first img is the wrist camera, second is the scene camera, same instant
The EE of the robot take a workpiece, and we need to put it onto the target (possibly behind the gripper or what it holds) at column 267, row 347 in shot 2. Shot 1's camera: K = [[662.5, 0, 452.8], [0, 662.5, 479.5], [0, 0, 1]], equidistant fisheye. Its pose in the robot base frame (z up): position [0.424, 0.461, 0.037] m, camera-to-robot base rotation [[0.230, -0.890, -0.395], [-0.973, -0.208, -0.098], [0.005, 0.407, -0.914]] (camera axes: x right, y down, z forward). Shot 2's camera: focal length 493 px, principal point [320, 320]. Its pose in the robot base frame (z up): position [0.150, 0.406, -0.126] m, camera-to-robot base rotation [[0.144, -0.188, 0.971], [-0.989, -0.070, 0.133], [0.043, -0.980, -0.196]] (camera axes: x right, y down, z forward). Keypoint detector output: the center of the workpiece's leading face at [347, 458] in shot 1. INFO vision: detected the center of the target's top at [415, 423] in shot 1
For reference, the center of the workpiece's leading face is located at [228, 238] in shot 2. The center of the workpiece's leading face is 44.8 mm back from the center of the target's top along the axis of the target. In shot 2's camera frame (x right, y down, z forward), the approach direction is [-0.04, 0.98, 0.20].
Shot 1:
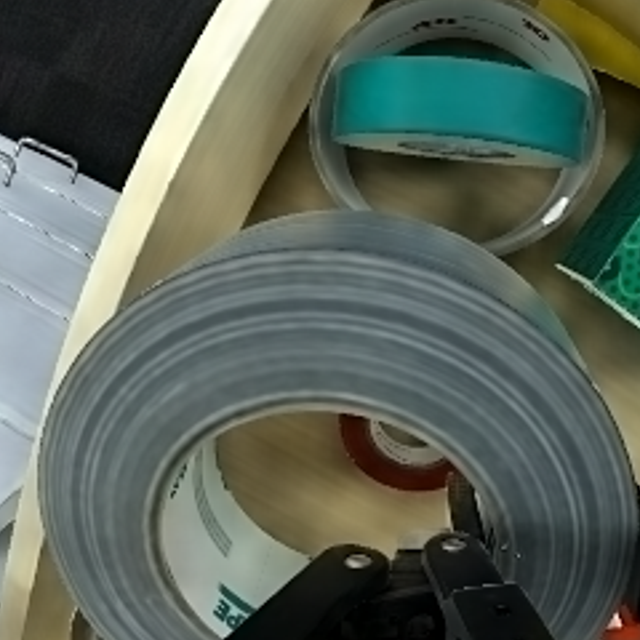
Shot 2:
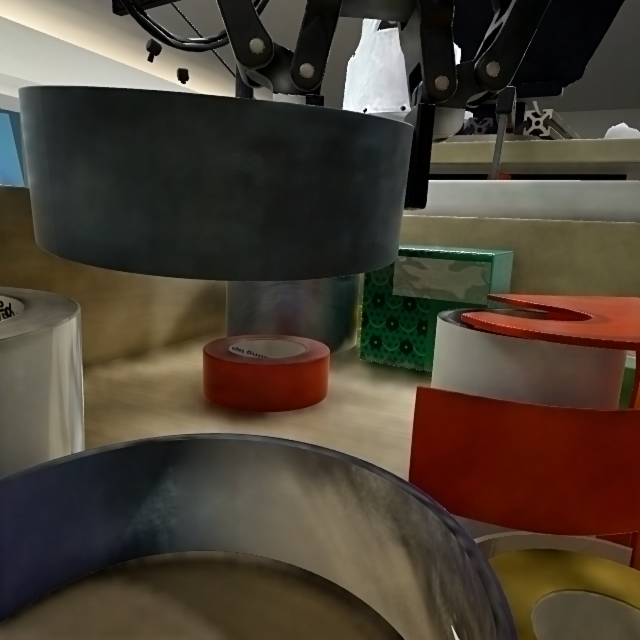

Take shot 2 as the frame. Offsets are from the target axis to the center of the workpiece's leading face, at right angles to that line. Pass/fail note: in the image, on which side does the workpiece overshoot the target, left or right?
Left

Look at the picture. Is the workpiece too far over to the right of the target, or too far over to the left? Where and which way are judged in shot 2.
left

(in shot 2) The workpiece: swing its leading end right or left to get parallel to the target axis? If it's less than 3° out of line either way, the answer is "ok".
ok

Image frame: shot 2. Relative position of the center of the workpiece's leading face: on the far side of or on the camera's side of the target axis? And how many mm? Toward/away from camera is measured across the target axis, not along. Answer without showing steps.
6.3 mm to the far side

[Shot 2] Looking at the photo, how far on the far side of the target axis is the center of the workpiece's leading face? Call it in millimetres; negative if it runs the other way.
6.3

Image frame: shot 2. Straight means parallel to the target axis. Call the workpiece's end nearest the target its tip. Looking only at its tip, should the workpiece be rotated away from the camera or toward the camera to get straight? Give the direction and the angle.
Toward the camera, 8°

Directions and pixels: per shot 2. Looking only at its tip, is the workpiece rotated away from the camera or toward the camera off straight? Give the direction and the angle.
Away from the camera, 8°
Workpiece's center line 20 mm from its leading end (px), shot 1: [338, 497]
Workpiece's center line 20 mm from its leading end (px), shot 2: [229, 188]
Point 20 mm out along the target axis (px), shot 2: [268, 300]
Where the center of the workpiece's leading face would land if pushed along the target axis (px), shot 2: [228, 343]
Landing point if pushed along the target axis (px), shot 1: [365, 409]

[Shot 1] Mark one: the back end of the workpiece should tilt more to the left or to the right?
left
